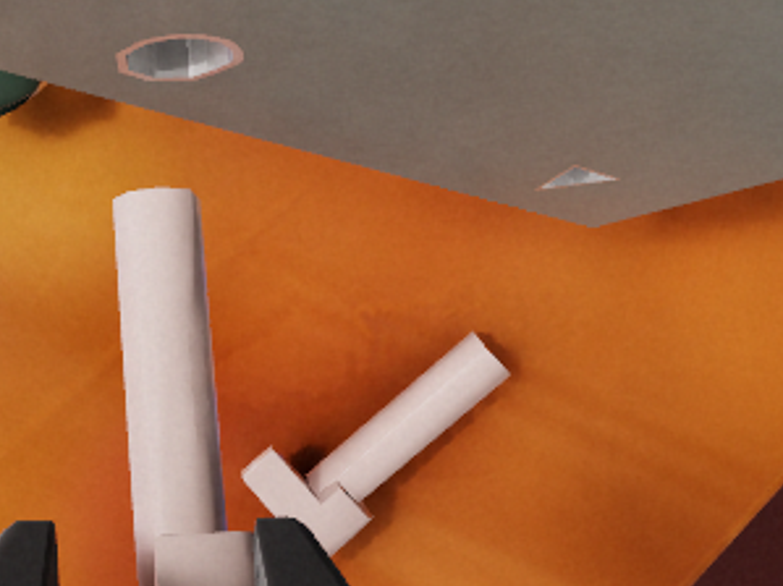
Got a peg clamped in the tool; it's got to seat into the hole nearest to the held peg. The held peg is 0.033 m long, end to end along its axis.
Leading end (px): (155, 199)
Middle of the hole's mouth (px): (178, 58)
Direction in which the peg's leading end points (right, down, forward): [-0.06, -0.92, 0.39]
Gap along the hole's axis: 9.5 mm
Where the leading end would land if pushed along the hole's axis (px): (148, 77)
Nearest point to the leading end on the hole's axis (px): (187, 184)
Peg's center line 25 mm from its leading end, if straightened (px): (177, 562)
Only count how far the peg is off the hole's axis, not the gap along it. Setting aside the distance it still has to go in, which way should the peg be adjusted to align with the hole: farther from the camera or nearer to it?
Nearer
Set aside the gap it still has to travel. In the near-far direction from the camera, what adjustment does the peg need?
Move it nearer the camera.
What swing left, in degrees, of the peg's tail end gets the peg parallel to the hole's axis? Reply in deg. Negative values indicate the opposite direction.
1
